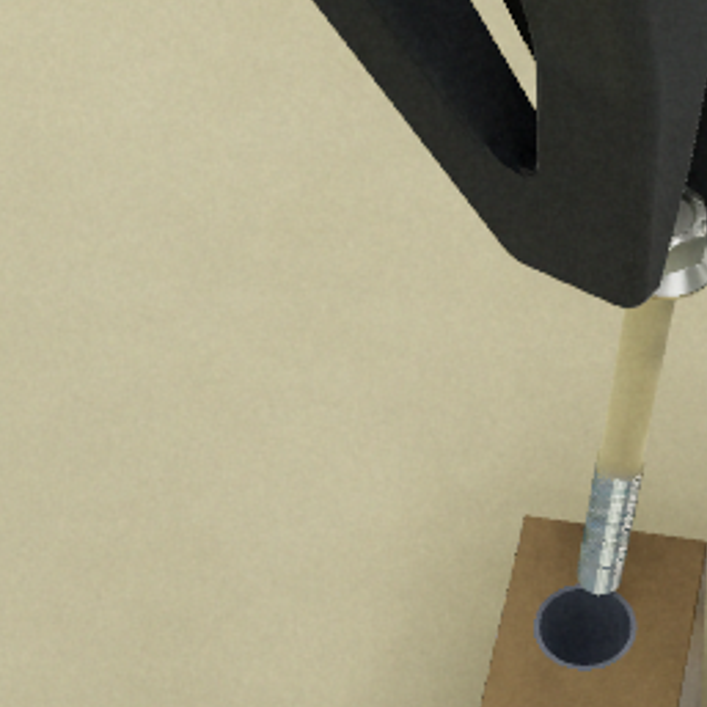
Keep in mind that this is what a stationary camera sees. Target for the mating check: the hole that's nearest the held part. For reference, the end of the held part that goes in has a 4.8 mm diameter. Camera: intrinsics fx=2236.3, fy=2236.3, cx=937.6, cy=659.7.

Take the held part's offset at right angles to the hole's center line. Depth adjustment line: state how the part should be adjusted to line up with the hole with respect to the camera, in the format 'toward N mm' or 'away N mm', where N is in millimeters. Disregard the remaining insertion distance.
toward 5.2 mm
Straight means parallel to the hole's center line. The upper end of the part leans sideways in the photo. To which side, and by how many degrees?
Right, 6°
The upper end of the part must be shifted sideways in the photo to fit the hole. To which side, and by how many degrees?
Left, 6°
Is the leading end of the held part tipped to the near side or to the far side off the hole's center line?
far side
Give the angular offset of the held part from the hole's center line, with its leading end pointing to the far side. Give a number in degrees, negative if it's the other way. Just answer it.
4
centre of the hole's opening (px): (585, 626)
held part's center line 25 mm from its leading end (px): (621, 456)
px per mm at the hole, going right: 9.4
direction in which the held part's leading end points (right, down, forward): [-0.22, 0.45, 0.87]
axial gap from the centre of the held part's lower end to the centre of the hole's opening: 0.14 cm
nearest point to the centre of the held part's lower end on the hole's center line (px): (585, 619)
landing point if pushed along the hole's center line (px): (598, 585)
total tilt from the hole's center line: 7 degrees
